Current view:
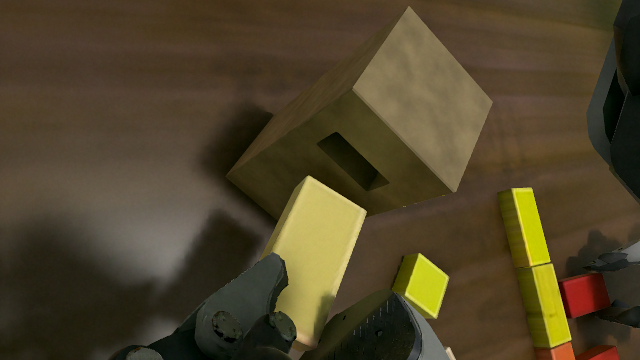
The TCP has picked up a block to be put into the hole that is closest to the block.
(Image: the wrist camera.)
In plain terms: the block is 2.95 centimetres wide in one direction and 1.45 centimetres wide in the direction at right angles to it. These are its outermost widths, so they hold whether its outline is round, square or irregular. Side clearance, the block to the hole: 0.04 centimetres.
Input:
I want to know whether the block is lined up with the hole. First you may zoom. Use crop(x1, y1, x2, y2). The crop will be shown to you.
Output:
crop(140, 50, 450, 360)
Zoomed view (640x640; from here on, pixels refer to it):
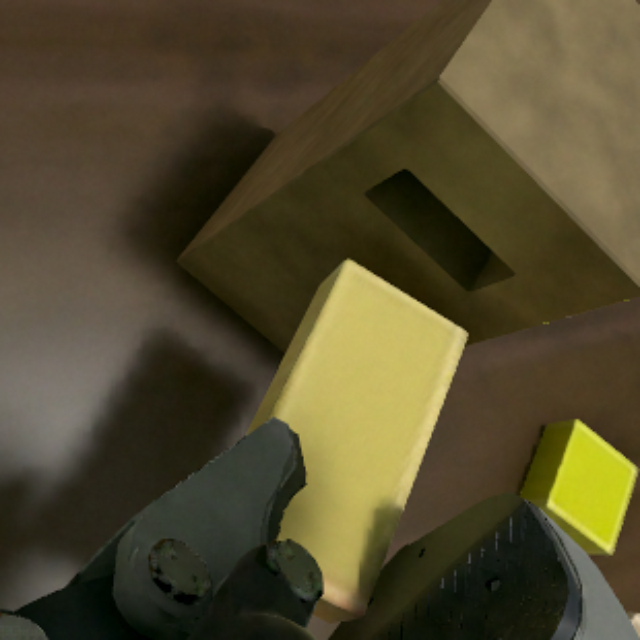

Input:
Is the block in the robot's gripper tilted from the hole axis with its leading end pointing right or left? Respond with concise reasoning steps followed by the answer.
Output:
Leading end at [394, 307]
30 mm back along its center line: [339, 433]
If it were straight, that would be at [322, 425]
The difference has a component of 18.1 px right
At about 5.35 px/mm, that's 18.1 / 5.35 = 3.4 mm
Its rear end leans asin(3.4 / 30) = 7° that way, so its leading end points left
Answer: left

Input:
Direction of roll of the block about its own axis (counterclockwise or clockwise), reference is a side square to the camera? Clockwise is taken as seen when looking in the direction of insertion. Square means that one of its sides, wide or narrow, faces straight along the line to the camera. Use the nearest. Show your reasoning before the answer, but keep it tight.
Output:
Across its leading end, its midline runs from [333, 269] to [453, 343]
Square to the camera, that would run from [328, 278] to [460, 336]
So it's rolled about 15° clockwise
Answer: clockwise

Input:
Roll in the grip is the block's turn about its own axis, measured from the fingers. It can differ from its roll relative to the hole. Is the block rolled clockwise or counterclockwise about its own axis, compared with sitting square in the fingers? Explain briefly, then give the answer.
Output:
Across its leading end, its midline runs from [333, 269] to [453, 343]
Square in the fingers, that would run from [338, 265] to [447, 346]
So it's rolled about 9° counterclockwise
Answer: counterclockwise

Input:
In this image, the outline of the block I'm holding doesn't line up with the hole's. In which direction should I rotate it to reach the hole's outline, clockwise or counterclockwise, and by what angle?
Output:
Clockwise, 10°.

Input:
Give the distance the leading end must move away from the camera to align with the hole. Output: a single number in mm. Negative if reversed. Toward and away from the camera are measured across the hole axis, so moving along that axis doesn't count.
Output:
-17.9

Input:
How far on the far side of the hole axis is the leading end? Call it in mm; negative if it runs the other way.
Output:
+17.9
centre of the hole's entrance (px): [439, 233]
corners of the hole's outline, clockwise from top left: [362, 193], [406, 167], [517, 275], [468, 292]
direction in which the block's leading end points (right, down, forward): [0.36, -0.76, 0.54]
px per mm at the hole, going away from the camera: 3.0
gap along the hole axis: 8.8 mm
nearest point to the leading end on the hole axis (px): [419, 266]
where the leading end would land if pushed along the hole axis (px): [413, 275]
